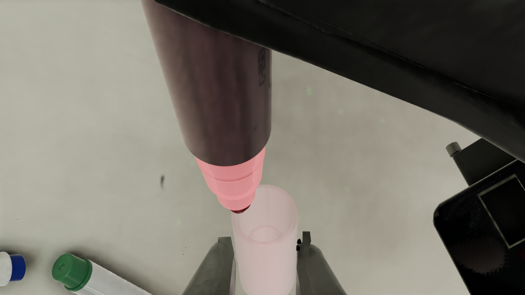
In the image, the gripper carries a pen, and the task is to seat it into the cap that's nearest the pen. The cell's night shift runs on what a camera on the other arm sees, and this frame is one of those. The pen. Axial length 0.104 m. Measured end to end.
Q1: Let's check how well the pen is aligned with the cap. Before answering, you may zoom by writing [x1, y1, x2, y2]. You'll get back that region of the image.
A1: [130, 65, 360, 295]
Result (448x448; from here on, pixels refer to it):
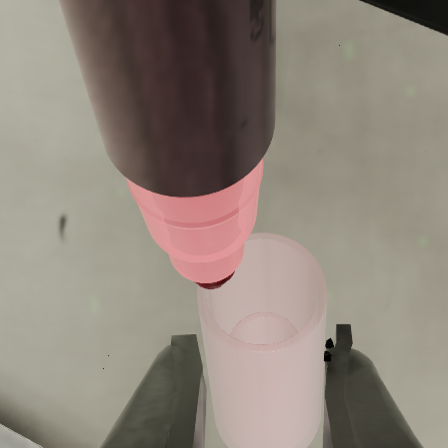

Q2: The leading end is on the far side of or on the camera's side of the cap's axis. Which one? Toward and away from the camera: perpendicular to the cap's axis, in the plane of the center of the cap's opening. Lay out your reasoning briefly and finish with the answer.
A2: Leading end at (214, 278), cap at (261, 291)
Gap along the axis ≈ 14.1 mm
Pushed straight in, it lands at (222, 336)
Its miss has a component of 41.7 px towards the camera
Scale that way ≈ 9.82 px/mm
Offset = 41.7 / 9.82 = 4.2 mm
=> camera's side

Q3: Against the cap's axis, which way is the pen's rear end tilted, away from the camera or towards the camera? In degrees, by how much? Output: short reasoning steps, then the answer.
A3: Leading end at (214, 278)
30 mm back along its center line: (188, 91)
If it were straight, that would be at (187, 88)
The difference has a component of 2.9 px towards the camera
At about 13.77 px/mm, that's 2.9 / 13.77 = 0.2 mm
Its rear end leans asin(0.2 / 30) = 0° that way
=> 0 deg

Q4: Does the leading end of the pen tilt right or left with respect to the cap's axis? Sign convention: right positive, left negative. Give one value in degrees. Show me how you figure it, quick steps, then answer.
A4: Leading end at (214, 278)
30 mm back along its center line: (188, 91)
If it were straight, that would be at (187, 88)
The difference has a component of 0.5 px right
At about 16.33 px/mm, that's 0.5 / 16.33 = 0.0 mm
Its rear end leans asin(0.0 / 30) = 0° that way
=> 0
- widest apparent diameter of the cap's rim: 112 px
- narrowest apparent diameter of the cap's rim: 104 px
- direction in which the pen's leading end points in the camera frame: [0.02, 0.47, 0.88]
